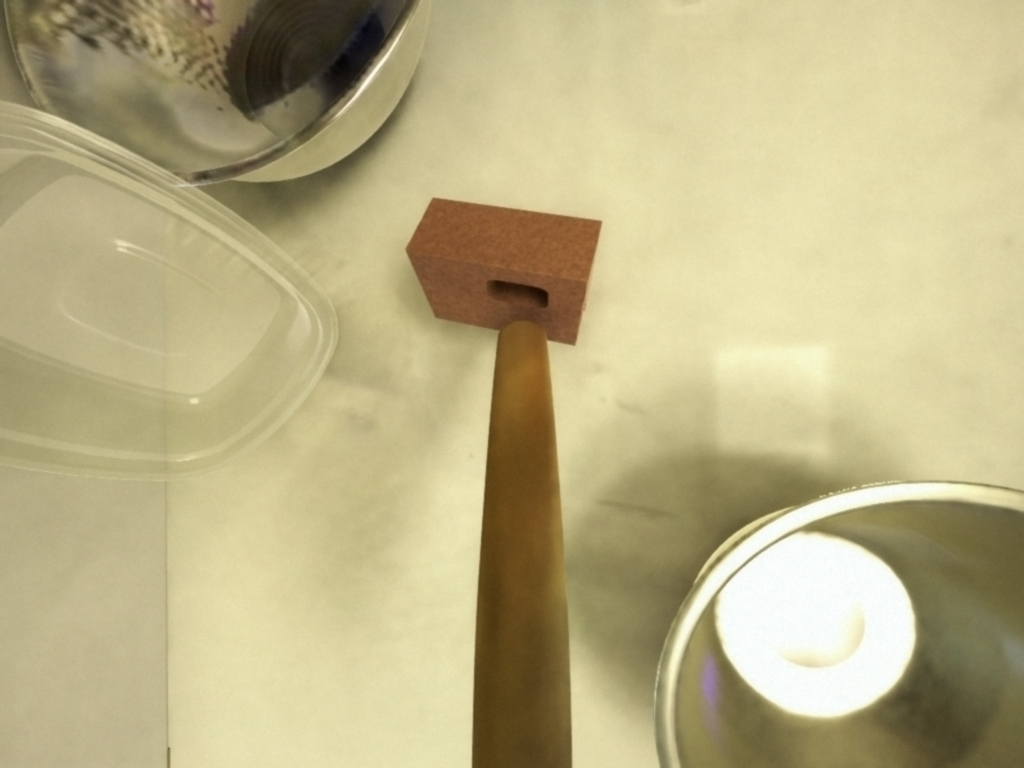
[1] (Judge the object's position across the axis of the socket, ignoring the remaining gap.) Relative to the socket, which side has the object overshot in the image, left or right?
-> Right
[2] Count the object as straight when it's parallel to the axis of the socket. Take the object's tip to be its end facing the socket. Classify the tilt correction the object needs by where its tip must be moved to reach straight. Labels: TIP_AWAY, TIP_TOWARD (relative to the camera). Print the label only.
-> TIP_TOWARD
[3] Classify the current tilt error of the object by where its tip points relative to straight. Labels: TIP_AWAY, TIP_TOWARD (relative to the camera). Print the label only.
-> TIP_AWAY
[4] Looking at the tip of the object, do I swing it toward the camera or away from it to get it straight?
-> Toward
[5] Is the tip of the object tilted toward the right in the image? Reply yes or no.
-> no
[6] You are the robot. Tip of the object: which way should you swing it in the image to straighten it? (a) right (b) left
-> a
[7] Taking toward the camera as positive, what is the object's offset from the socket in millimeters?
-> -11.6 mm
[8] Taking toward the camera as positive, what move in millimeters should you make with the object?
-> 11.6 mm
